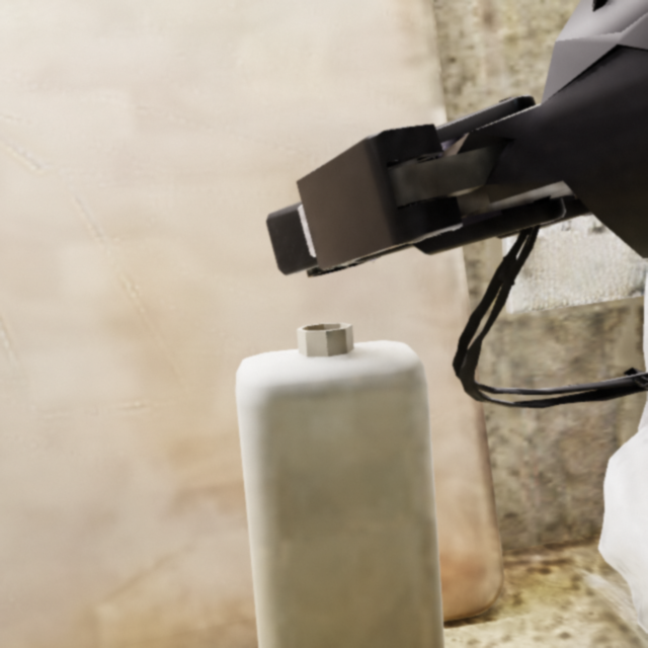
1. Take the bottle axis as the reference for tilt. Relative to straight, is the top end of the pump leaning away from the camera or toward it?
It leans 11 degrees away from the camera.
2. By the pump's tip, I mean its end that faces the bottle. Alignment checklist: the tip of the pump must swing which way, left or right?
left
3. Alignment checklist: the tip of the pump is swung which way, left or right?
right
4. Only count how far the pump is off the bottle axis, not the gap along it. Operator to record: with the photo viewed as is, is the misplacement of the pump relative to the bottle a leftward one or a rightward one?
Rightward
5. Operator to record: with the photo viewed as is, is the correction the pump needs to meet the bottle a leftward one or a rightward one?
Leftward
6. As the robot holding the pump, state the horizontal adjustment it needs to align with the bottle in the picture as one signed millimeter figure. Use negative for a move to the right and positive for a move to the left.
+7.1 mm
